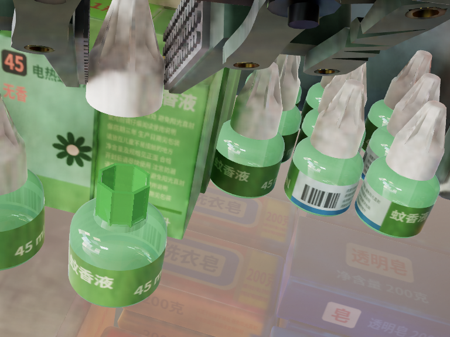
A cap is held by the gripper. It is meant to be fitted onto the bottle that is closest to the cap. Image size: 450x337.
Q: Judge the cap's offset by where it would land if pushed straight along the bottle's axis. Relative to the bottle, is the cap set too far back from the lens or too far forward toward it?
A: Too far back from the lens, 2 mm.
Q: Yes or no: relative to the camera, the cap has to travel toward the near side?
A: Yes
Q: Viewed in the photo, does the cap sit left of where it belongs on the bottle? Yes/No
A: Yes
